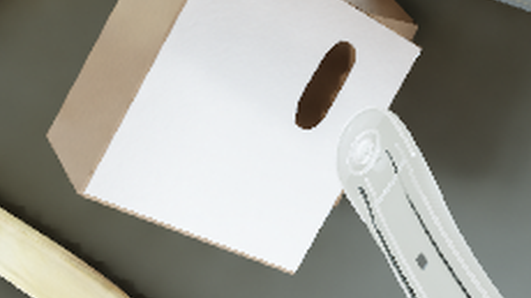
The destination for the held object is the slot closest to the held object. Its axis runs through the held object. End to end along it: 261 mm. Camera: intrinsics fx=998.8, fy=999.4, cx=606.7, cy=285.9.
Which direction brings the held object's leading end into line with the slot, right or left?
Left
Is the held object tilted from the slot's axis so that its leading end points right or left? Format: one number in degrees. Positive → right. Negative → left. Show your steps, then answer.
Leading end at x=351, y=125
50 mm back along its center line: x=420, y=230
If it were straight, that would be at x=436, y=191
The difference has a component of 19.0 px left
At about 4.17 px/mm, that's 19.0 / 4.17 = 4.6 mm
Its tail end leans asin(4.6 / 50) = 5° that way, so its leading end points right
Answer: 5
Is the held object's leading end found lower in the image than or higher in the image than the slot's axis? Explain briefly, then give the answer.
Leading end at x=351, y=125, slot at x=324, y=85
Gap along the axis ≈ 6.3 mm
Pushed straight in, it lands at x=342, y=118
Its miss has a component of 35.3 px down in the image
Scale that way ≈ 3.69 px/mm
Offset = 35.3 / 3.69 = 9.6 mm
Answer: Lower
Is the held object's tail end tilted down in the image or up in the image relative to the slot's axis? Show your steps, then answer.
Leading end at x=351, y=125
50 mm back along its center line: x=420, y=230
If it were straight, that would be at x=436, y=191
The difference has a component of 35.9 px down in the image
At about 4.0 px/mm, that's 35.9 / 4.0 = 9.0 mm
Its tail end leans asin(9.0 / 50) = 10° that way, so its leading end points up in the image
Answer: Down
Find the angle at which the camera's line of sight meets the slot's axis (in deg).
25°
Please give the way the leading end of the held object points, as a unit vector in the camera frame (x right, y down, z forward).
[-0.48, -0.59, 0.65]
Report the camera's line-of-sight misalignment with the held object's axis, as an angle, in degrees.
34°
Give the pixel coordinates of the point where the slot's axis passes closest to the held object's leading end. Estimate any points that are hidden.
x=333, y=92
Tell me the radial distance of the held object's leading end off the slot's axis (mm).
10.2 mm
